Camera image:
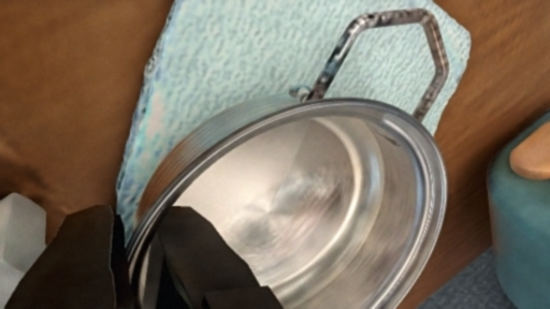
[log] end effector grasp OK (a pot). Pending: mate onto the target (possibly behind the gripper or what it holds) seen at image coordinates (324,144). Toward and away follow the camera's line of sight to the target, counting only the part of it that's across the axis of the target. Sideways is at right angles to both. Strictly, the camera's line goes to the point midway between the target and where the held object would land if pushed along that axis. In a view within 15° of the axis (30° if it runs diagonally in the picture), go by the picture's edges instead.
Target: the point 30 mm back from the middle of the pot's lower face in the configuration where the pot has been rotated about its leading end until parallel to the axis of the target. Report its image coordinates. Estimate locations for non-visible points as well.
(308, 268)
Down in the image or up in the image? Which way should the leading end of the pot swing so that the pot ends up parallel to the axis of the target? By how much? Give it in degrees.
0°
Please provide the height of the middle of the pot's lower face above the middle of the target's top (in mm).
4.9 mm
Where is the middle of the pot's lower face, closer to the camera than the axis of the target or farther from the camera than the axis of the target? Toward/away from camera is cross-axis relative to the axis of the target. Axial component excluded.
closer
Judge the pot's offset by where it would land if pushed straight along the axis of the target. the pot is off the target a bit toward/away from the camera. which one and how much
toward, 1.1 mm
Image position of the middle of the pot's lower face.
(267, 211)
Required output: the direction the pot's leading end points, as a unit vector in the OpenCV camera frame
[-0.41, -0.42, 0.81]
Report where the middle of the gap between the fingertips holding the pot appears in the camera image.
(133, 251)
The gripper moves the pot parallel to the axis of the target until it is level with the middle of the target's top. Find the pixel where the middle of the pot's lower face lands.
(261, 204)
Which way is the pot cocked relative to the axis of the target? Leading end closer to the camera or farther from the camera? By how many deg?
0°
